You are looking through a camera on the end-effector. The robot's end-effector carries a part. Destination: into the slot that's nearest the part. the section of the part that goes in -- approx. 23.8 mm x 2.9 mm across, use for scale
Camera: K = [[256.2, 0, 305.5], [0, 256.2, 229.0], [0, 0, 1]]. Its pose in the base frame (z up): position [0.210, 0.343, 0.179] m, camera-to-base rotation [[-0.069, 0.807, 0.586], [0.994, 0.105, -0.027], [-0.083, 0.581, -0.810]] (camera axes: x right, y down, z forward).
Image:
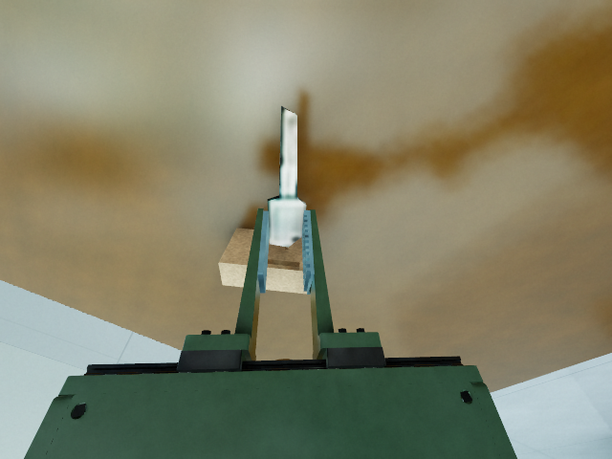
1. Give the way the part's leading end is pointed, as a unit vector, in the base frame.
[1.00, 0.01, 0.00]
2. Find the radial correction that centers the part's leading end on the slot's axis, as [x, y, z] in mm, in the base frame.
[0.0, -2.0, 0.1]
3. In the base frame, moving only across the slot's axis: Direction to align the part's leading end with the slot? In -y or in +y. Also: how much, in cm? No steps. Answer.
-y, 0.20 cm
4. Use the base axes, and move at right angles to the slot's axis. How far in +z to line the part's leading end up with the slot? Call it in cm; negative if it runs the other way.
+0.01
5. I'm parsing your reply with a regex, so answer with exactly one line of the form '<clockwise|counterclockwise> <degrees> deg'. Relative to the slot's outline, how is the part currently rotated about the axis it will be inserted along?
counterclockwise 13.5 deg
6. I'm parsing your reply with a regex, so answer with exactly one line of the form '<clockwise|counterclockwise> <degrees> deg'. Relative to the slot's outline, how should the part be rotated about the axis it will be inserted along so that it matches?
clockwise 13.5 deg
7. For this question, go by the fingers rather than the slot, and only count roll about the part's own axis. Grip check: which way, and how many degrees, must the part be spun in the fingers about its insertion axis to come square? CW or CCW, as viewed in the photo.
CW 5.6°
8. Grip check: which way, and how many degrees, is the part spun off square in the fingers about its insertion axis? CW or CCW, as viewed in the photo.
CCW 5.6°
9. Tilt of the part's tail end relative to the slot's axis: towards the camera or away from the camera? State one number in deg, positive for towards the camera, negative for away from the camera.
0.0
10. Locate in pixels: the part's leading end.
(285, 246)
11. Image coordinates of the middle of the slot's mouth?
(282, 263)
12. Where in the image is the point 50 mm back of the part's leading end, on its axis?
(286, 182)
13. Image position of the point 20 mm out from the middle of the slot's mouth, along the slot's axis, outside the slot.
(282, 242)
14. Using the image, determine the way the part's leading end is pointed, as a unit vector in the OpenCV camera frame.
[-0.06, 0.81, 0.59]
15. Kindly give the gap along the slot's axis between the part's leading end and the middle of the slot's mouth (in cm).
1.68 cm
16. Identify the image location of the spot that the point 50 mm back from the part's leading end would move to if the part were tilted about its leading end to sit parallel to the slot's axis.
(286, 182)
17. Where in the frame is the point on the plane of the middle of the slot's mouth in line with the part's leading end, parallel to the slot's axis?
(285, 263)
